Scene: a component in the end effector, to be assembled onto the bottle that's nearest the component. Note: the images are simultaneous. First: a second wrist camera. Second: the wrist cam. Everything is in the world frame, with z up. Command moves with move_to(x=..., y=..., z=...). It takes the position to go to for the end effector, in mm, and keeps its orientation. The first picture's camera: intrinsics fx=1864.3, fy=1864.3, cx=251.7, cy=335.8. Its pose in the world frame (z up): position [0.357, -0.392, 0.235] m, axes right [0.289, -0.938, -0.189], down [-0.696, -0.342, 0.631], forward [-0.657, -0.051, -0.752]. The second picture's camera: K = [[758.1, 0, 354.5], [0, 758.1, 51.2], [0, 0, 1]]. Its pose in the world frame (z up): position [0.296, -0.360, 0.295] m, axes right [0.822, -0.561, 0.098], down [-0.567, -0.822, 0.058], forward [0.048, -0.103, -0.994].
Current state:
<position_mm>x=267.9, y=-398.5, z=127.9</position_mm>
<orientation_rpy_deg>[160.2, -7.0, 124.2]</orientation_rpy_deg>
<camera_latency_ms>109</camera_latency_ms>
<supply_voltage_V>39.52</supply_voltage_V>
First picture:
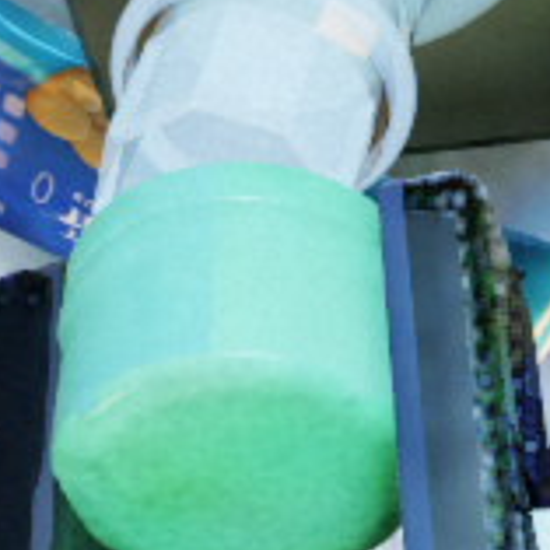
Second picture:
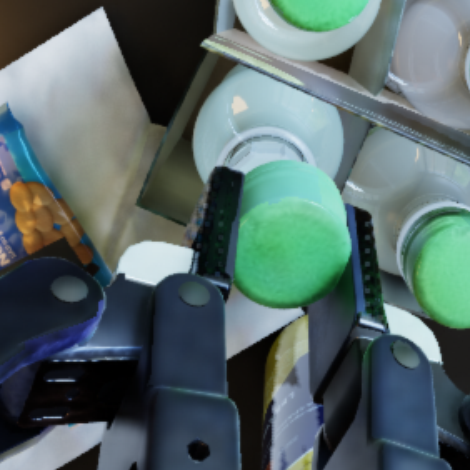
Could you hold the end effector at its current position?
move_to(x=267.9, y=-398.5, z=127.9)
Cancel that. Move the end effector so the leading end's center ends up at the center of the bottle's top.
move_to(x=265.0, y=-394.8, z=115.7)
